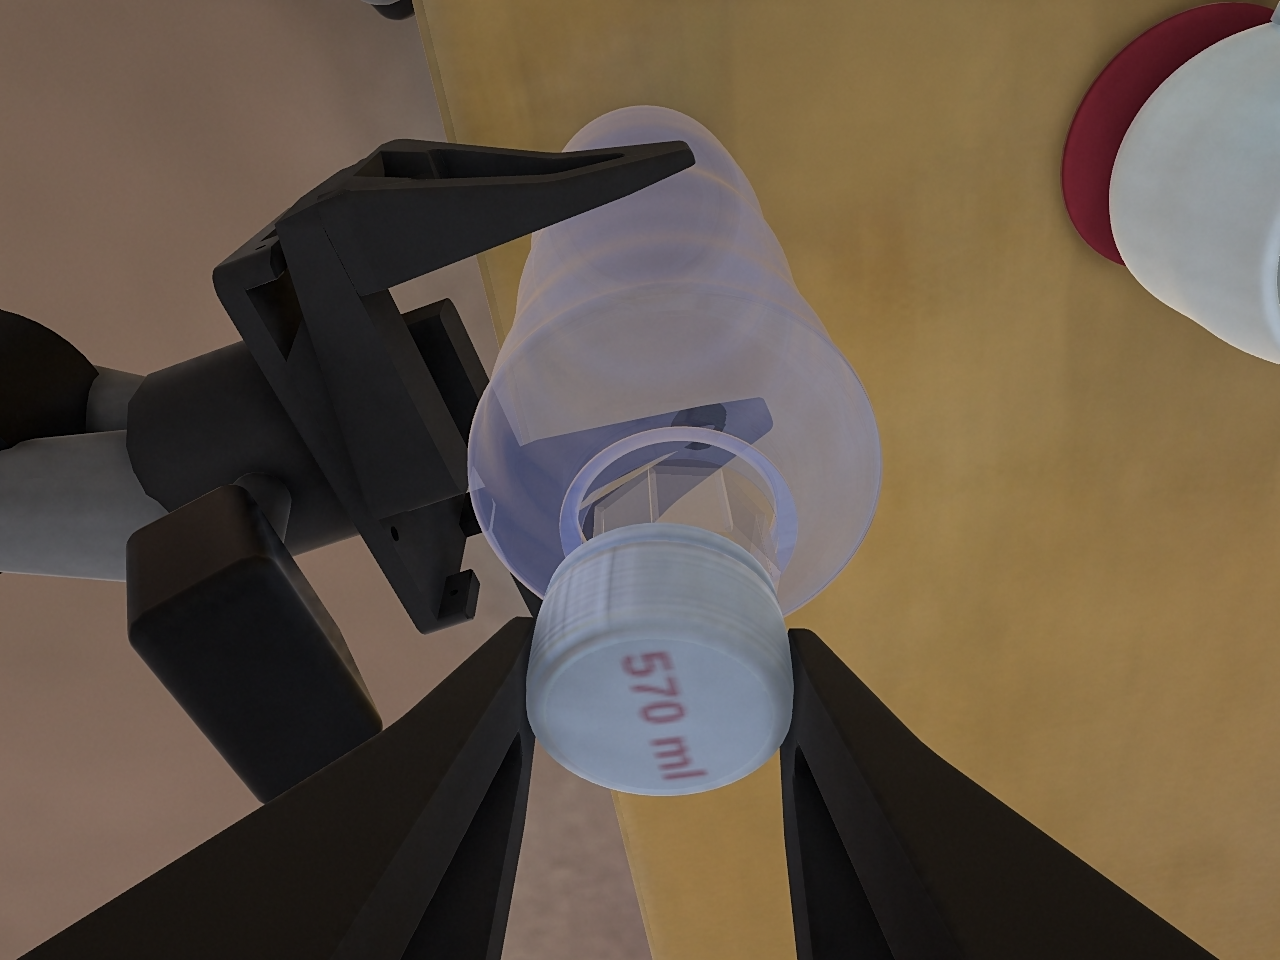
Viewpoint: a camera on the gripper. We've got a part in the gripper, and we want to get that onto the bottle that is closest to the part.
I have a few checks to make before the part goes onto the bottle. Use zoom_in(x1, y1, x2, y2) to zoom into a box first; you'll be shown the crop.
zoom_in(420, 400, 800, 780)
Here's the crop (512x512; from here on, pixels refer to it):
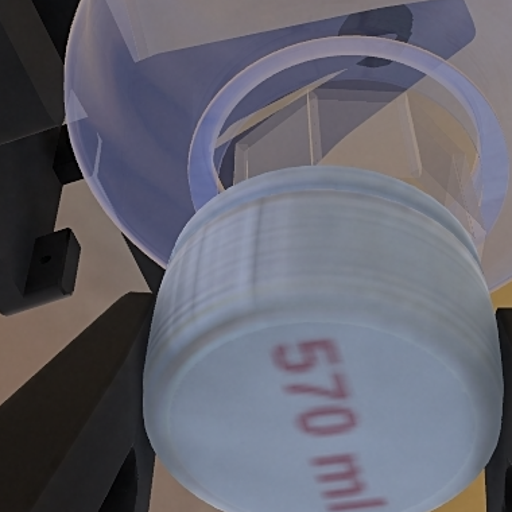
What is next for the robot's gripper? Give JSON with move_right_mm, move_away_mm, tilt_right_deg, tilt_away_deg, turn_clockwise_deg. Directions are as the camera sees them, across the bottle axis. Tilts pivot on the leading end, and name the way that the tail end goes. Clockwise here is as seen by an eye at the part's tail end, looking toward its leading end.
{"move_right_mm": 3.3, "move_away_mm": 0.2, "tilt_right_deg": 4, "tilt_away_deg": -5, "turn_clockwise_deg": 0}
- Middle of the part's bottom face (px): (324, 285)
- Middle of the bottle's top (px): (355, 269)
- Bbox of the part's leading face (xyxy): [168, 161, 483, 392]
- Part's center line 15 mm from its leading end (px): (322, 400)
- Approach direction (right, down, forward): [-0.02, -0.50, 0.86]
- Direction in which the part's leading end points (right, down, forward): [0.04, -0.58, 0.82]
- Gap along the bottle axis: 2.6 mm
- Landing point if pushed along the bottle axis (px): (323, 270)
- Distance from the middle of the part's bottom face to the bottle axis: 3.3 mm
